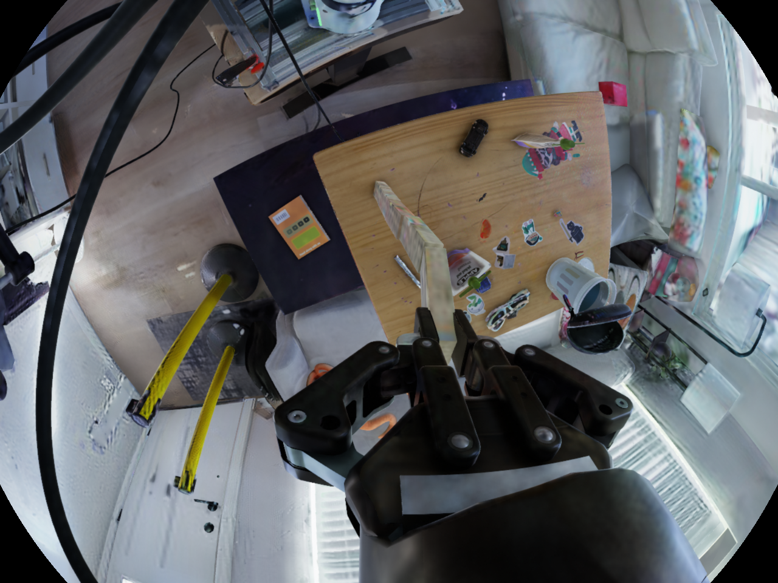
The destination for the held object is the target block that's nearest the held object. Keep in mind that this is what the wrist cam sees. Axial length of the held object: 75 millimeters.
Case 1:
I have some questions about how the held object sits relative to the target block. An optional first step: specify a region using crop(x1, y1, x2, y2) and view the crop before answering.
crop(350, 200, 530, 380)
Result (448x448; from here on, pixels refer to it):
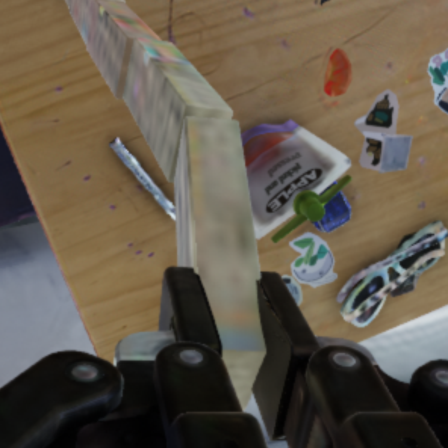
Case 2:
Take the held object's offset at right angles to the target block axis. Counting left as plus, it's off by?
1.0 mm
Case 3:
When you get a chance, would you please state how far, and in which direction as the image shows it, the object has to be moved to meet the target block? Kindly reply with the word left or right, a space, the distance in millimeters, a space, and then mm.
right 1.0 mm
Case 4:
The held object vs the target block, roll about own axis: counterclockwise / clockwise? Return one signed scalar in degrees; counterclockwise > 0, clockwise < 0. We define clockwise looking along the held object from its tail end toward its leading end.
8
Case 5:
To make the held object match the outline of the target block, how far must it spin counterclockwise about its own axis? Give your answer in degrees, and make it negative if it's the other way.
-8
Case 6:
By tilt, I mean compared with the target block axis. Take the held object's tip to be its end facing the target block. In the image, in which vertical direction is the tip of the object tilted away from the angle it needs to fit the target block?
Up
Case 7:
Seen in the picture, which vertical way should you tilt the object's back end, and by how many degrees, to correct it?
Up, 17°
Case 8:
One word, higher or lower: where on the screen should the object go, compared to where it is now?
lower
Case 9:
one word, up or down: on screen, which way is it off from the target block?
up
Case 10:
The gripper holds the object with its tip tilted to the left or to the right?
The tip is tilted to the right.
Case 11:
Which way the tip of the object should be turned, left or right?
It should be turned to the left.
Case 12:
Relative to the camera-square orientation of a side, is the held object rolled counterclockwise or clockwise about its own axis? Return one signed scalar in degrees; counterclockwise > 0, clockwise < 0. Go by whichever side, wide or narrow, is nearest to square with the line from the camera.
-12
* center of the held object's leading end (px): [205, 151]
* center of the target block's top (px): [200, 147]
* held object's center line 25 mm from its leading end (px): [210, 214]
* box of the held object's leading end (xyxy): [173, 115, 238, 185]
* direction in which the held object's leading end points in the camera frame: [0.04, -0.73, 0.69]
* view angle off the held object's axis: 41°
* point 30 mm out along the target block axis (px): [233, 192]
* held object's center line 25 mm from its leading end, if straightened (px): [232, 190]
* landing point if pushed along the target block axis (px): [198, 141]
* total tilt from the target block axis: 21°
